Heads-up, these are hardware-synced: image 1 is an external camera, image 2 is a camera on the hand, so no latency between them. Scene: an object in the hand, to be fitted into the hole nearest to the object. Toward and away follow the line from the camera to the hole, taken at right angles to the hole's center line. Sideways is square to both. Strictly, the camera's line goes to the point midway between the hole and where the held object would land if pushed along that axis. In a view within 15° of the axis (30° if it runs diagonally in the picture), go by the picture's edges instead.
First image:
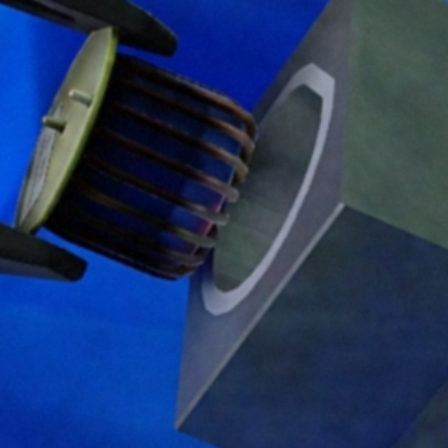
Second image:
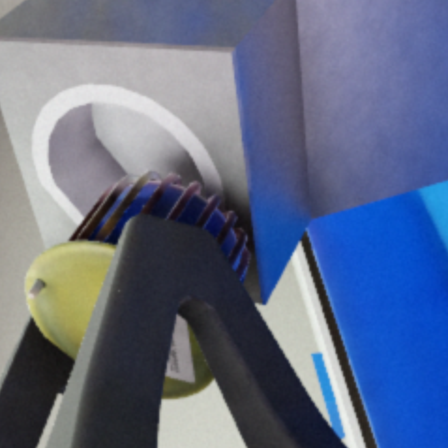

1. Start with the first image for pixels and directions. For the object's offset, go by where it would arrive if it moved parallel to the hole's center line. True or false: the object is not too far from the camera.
False
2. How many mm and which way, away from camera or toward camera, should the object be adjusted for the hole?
13 mm toward the camera.
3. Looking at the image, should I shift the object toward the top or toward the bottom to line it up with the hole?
Shift it toward the top of the image.
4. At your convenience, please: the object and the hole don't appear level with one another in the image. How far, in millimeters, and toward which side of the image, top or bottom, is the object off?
Toward the bottom, 4 mm
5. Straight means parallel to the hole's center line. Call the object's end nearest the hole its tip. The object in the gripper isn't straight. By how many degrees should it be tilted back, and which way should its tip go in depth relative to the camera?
3°, tip away from the camera
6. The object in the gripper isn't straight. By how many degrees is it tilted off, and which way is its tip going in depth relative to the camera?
3°, tip toward the camera
